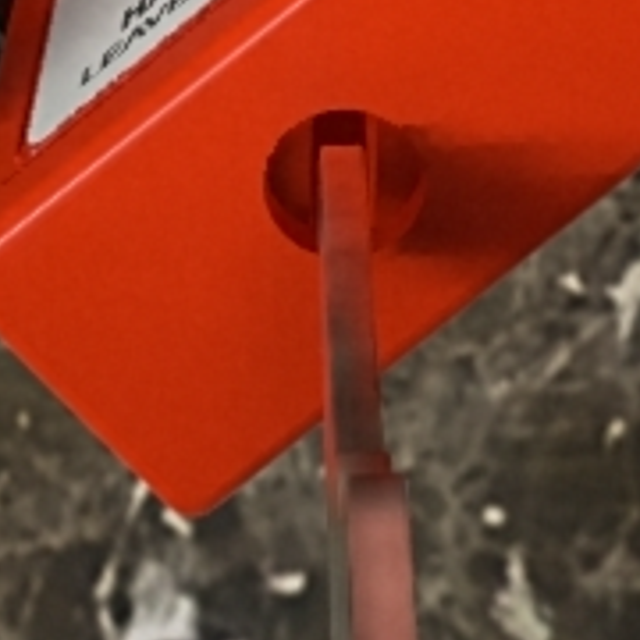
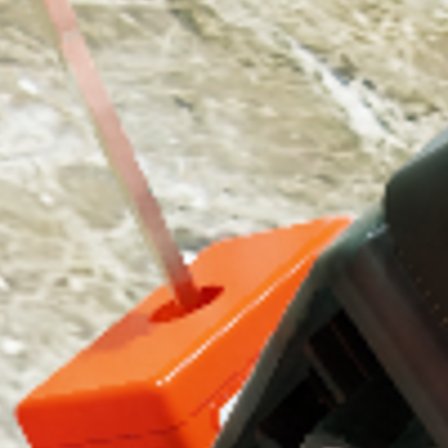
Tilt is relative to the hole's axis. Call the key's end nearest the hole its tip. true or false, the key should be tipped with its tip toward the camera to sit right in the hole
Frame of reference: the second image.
false
